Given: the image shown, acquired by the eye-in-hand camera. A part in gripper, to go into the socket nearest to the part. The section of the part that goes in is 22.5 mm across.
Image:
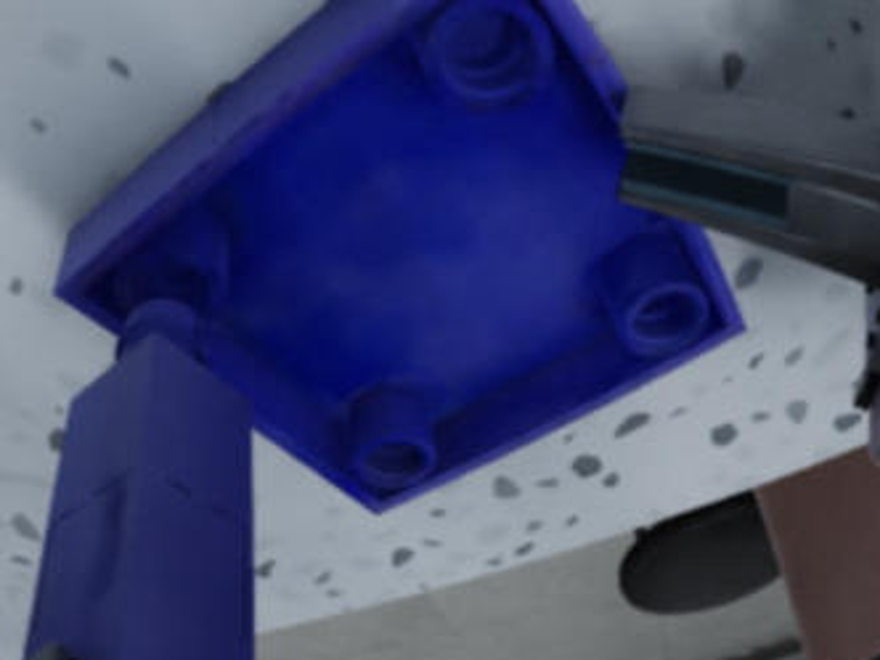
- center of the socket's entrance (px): (170, 293)
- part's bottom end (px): (165, 330)
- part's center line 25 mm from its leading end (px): (160, 399)
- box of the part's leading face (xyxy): [126, 298, 206, 360]
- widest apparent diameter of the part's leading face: 80 px
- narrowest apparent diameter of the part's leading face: 62 px
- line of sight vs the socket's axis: 42°
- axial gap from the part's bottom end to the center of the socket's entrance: 29.3 mm
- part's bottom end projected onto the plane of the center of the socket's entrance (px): (173, 258)

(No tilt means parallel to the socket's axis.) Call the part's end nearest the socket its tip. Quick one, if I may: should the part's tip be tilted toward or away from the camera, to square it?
Toward

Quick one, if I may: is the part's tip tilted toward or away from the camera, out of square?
Away

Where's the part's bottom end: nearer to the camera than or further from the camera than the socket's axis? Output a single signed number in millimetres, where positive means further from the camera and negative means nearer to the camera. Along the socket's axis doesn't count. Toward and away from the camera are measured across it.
-13.5
